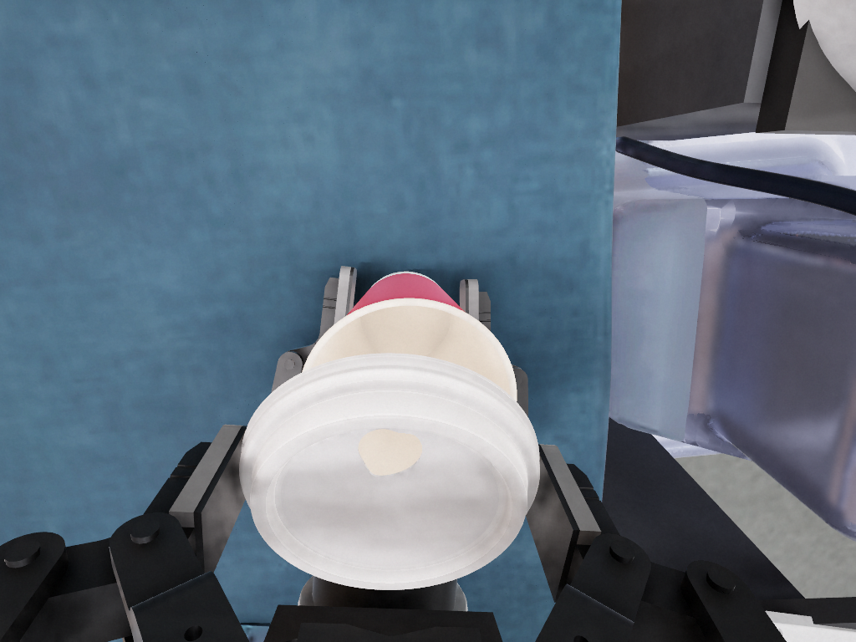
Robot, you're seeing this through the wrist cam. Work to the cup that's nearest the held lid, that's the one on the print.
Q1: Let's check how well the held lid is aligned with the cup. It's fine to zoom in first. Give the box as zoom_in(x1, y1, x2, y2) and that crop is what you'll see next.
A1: zoom_in(120, 152, 610, 642)
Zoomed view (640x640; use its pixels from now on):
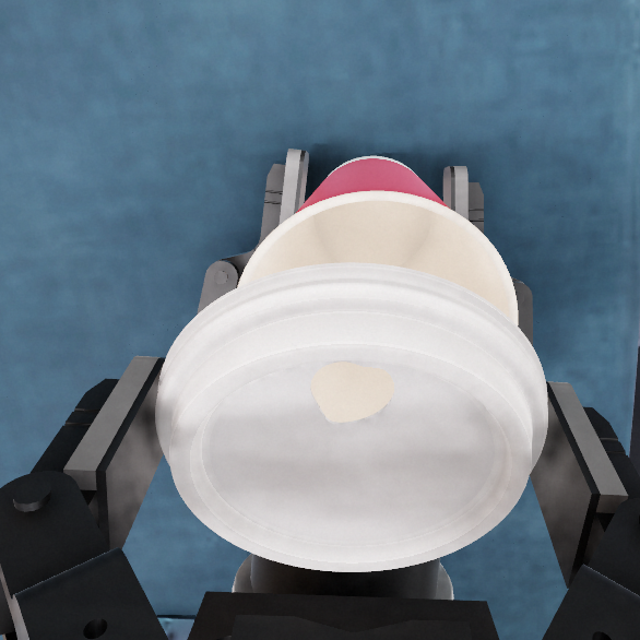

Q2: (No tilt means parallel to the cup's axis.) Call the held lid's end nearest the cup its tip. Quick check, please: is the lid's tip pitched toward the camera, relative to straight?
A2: Yes

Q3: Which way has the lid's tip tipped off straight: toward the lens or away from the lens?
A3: Toward the lens, by 15°.

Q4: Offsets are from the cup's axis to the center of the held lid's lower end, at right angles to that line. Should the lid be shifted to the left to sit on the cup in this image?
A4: No

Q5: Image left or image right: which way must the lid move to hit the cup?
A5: Image right

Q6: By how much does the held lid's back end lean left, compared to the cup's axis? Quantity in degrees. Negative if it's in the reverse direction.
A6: 1

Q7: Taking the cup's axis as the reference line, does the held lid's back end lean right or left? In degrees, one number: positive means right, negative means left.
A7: -1

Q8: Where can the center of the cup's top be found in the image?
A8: (376, 330)

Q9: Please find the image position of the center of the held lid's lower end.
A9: (355, 416)

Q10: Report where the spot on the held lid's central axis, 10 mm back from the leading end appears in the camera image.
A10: (353, 455)

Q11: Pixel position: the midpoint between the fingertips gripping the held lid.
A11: (355, 392)

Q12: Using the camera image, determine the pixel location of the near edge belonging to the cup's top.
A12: (377, 191)

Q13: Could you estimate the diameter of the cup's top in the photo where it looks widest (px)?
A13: 288 px

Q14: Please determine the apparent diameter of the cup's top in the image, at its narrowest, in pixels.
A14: 258 px

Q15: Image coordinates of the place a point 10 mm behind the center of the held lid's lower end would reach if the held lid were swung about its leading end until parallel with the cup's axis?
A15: (354, 446)

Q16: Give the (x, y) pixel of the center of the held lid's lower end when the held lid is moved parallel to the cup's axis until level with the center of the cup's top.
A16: (358, 331)

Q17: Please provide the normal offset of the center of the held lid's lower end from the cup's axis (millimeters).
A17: 5.1 mm
